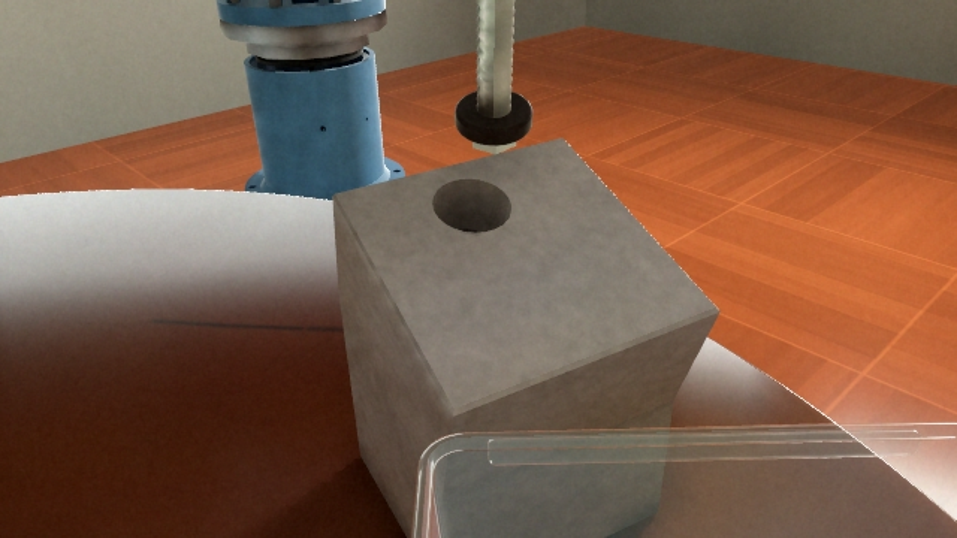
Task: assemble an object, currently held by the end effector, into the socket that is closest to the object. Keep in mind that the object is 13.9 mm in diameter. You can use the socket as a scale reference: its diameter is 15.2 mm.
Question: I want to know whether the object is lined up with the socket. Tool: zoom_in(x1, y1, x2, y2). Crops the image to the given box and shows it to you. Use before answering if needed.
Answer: zoom_in(320, 0, 630, 310)
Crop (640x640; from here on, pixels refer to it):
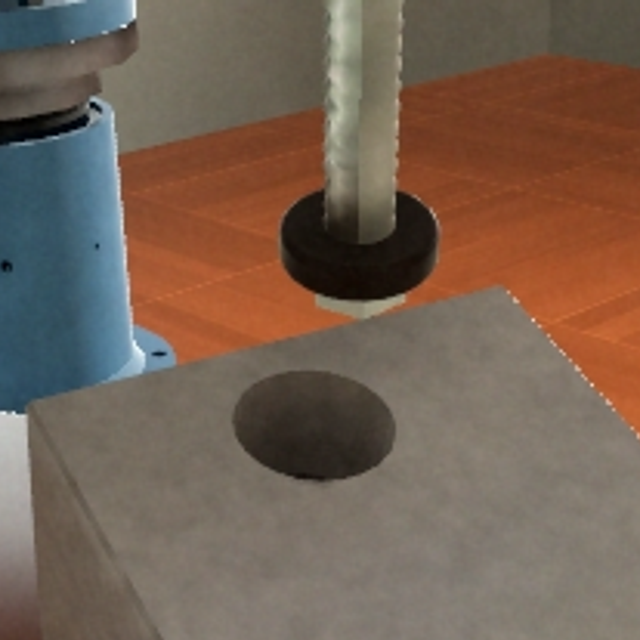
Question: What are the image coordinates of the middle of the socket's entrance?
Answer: [314, 423]
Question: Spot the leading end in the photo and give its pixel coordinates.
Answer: [358, 290]
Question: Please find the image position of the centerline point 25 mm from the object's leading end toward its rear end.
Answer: [363, 26]
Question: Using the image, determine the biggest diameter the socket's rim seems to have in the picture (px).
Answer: 165 px
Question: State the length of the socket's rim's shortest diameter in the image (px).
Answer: 110 px
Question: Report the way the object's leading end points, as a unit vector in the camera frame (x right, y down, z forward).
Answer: [0.00, 0.70, 0.72]
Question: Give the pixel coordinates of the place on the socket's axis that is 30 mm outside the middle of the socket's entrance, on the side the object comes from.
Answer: [349, 138]
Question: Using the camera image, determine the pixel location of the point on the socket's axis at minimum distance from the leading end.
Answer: [326, 325]
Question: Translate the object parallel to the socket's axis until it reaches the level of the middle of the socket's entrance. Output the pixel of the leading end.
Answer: [344, 387]
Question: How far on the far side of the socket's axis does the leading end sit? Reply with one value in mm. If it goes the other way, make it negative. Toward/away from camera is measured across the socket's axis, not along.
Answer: 6
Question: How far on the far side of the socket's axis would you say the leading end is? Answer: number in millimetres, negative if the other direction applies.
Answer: 6
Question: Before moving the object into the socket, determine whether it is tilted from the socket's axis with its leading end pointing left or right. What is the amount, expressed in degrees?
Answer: right, 6 deg
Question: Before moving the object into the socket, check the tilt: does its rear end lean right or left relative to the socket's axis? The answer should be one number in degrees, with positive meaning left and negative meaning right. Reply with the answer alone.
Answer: 6
